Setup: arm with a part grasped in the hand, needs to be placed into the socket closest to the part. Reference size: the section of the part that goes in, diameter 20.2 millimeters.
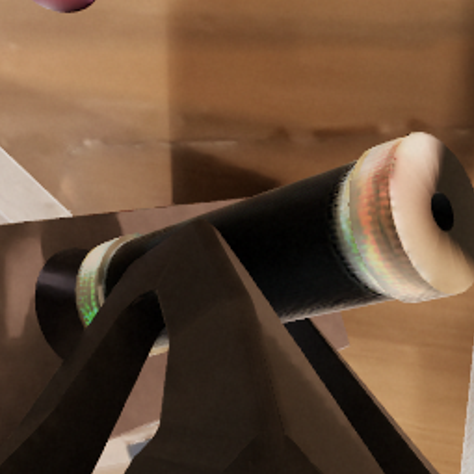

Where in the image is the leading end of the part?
(122, 300)

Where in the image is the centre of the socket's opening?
(85, 308)

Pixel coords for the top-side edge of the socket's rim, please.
(66, 248)

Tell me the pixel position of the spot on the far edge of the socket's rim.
(127, 295)

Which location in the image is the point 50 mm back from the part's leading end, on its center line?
(362, 233)

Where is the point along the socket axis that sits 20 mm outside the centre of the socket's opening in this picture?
(170, 280)

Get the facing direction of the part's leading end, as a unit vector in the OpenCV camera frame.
[-0.70, 0.22, 0.68]

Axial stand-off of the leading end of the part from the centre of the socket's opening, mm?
6 mm

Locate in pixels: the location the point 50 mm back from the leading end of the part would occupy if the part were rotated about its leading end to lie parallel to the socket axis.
(376, 217)

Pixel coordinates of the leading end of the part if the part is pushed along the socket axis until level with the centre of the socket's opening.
(99, 307)

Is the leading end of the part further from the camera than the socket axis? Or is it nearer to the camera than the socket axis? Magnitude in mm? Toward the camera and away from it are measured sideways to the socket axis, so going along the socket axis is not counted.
further, 3 mm

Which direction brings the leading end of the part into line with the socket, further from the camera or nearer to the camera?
nearer

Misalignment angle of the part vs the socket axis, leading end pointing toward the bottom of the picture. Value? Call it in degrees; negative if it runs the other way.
-2

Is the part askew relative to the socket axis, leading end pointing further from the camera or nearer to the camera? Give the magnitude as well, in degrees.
further, 5°

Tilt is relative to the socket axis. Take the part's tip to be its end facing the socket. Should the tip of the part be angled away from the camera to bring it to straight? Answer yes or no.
no
